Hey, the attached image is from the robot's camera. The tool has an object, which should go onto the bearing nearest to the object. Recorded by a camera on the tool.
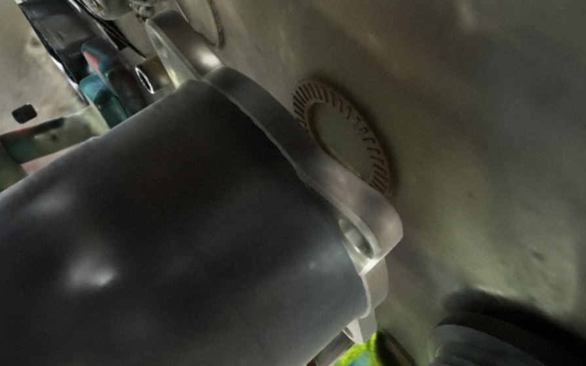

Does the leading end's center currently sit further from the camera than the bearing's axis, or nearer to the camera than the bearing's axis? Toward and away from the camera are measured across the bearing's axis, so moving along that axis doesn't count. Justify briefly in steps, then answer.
Leading end at (282, 183), bearing at (336, 144)
Gap along the axis ≈ 32.2 mm
Pushed straight on, it lands at (338, 143)
Its miss has a component of 2.7 px nearer to the camera
Scale that way ≈ 0.91 px/mm
Offset = 2.7 / 0.91 = 3.0 mm
Final answer: nearer
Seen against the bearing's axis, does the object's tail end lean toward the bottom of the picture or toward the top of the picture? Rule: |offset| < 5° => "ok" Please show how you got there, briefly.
Leading end at (282, 183)
50 mm back along its center line: (183, 259)
If it were straight, that would be at (181, 257)
The difference has a component of 2.4 px toward the bottom of the picture
At about 2.58 px/mm, that's 2.4 / 2.58 = 0.9 mm
Its tail end leans asin(0.9 / 50) = 1° that way, so its leading end points toward the top of the picture
Final answer: ok
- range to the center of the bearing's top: 22.0 cm
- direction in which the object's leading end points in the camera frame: [0.75, -0.56, 0.35]
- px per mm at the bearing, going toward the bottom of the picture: 2.2
